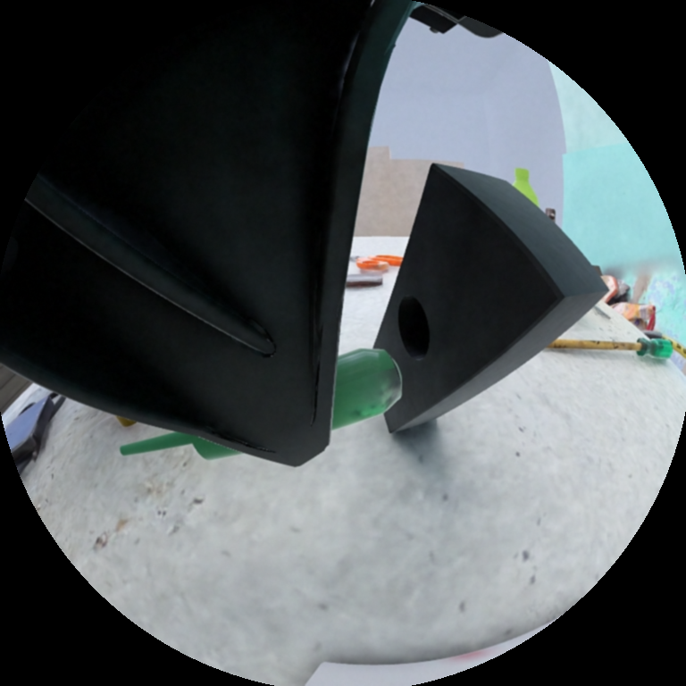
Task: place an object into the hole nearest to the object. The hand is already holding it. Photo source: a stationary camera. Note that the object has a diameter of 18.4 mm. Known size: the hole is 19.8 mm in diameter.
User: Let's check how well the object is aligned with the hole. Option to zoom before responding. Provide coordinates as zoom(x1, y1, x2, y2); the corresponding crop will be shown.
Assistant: zoom(250, 220, 520, 490)
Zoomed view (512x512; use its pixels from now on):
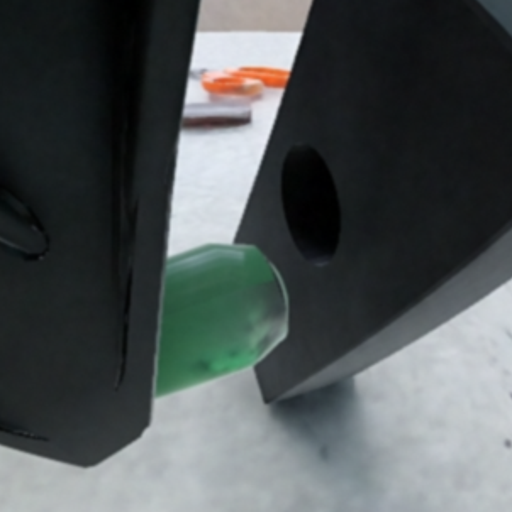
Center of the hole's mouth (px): [307, 204]
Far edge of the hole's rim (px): [284, 213]
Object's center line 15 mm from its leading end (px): [179, 322]
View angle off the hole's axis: 63°
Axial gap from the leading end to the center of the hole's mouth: 9.5 mm
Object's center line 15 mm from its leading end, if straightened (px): [177, 309]
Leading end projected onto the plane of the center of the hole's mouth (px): [336, 273]
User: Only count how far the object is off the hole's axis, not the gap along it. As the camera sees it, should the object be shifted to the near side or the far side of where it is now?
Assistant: the far side
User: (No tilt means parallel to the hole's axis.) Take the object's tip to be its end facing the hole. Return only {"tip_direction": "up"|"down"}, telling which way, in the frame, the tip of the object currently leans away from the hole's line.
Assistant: {"tip_direction": "up"}
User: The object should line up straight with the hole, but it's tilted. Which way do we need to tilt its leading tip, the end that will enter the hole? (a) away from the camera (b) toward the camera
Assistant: a
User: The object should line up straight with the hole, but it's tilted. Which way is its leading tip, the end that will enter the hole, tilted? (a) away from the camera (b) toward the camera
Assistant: b
